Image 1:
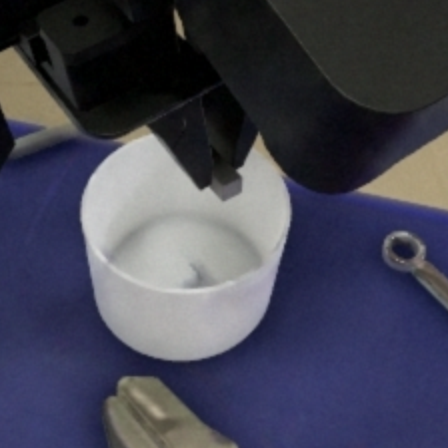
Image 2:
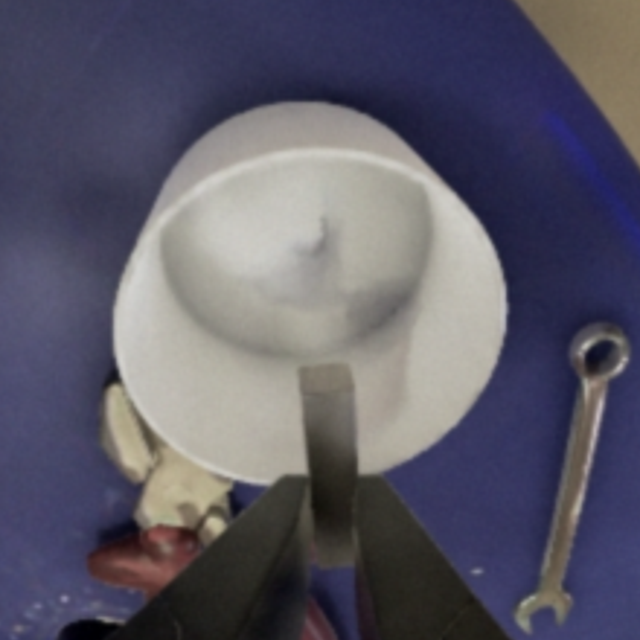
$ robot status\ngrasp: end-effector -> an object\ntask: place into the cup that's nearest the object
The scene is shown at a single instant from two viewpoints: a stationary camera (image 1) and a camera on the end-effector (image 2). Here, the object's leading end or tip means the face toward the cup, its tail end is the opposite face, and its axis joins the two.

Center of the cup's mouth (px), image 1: (188, 203)
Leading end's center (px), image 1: (200, 163)
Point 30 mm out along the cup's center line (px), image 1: (189, 138)
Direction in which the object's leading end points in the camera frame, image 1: [-0.08, 0.70, 0.71]
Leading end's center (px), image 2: (329, 458)
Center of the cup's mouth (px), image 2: (313, 341)
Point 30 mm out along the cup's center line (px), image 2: (329, 455)
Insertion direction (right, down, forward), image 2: [-0.10, -0.69, 0.72]
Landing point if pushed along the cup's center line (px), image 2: (316, 368)
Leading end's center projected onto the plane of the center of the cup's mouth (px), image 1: (197, 214)
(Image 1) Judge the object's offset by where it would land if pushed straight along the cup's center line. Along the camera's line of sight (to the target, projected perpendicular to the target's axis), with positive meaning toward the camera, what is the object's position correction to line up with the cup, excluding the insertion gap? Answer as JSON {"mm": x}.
{"mm": -4.3}
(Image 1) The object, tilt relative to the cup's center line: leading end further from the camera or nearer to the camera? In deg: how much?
1 degree nearer
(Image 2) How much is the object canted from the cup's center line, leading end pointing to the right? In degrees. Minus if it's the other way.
-1
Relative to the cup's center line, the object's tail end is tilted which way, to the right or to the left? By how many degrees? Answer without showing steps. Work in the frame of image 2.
1 degree right
